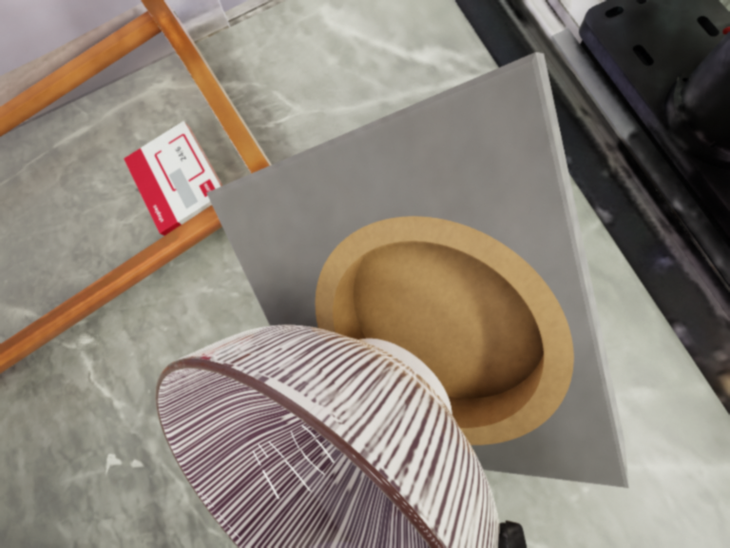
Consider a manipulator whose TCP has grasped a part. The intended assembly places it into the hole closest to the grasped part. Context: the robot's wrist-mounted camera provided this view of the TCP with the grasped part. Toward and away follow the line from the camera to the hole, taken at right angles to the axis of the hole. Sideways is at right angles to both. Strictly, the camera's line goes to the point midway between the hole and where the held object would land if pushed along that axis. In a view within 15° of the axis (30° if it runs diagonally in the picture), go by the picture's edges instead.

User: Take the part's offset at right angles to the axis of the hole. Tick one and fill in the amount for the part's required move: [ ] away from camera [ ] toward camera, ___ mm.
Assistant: Toward camera, 27.3 mm
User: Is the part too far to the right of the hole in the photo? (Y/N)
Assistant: N
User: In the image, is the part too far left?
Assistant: Yes
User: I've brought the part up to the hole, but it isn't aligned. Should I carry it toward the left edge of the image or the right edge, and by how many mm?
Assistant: The right edge, 1.4 mm
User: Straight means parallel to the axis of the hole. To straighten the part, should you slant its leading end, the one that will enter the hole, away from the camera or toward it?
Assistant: away
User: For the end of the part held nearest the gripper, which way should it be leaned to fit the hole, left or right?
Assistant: right
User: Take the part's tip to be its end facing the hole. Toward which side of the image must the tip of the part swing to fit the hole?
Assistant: Left
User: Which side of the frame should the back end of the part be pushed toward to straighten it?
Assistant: Right
